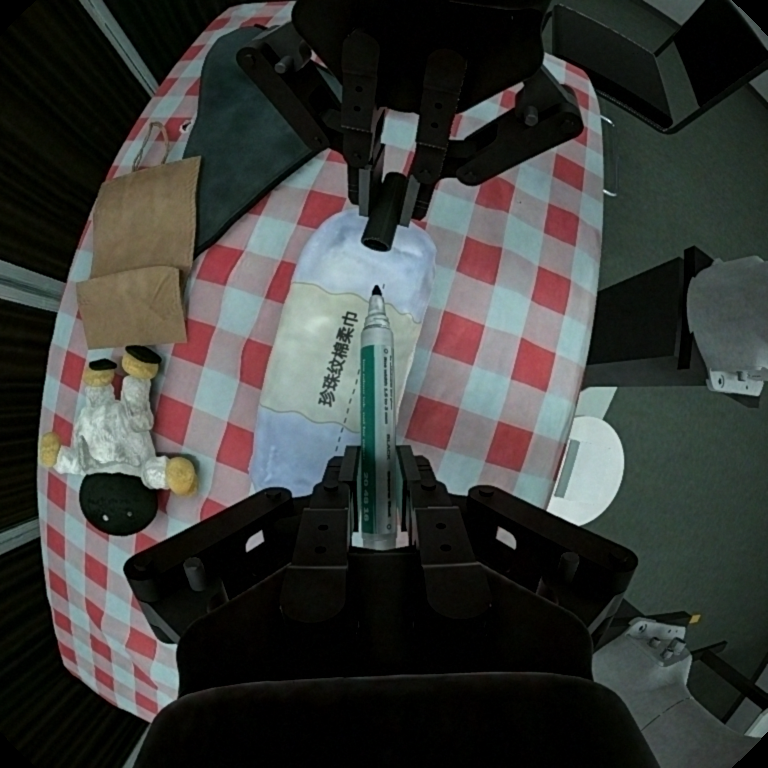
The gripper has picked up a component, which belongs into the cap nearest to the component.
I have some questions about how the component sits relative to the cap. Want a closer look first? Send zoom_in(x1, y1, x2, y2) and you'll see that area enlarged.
zoom_in(330, 210, 470, 350)
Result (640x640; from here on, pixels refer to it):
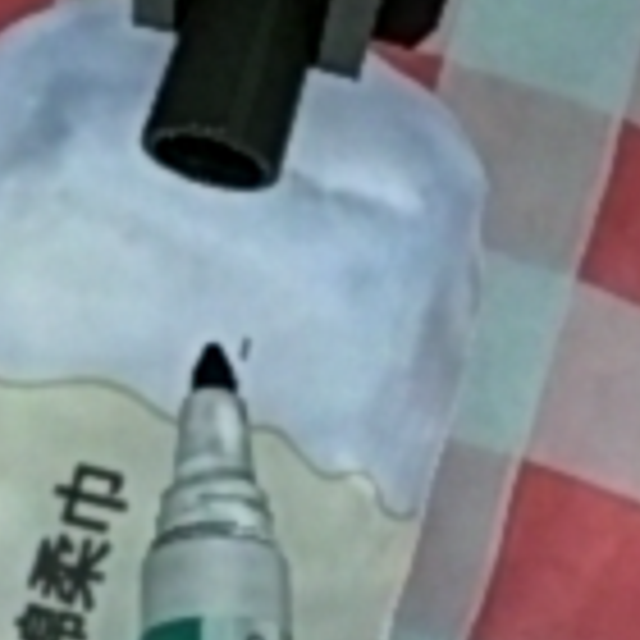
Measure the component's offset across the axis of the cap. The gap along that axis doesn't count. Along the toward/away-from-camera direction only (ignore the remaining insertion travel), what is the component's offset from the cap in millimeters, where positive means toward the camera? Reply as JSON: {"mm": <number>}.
{"mm": -4}
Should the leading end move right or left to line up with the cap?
Left
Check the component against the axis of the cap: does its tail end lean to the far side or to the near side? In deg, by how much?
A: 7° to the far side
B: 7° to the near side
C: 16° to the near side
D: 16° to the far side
C
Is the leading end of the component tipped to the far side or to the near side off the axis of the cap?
Far side
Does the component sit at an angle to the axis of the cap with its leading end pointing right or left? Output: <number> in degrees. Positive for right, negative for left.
-14
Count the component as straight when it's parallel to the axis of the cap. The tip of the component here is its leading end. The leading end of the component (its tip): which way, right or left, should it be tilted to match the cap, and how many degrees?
Right, 14°
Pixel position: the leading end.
[212, 344]
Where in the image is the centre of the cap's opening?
[209, 160]
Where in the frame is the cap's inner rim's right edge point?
[264, 176]
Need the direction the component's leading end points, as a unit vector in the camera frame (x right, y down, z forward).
[-0.02, -0.97, 0.25]
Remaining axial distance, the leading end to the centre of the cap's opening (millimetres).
20 mm
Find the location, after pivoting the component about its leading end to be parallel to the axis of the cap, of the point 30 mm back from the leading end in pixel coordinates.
[139, 600]
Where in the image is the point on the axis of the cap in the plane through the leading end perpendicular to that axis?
[160, 318]
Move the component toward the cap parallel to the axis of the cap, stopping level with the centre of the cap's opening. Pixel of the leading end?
[258, 189]
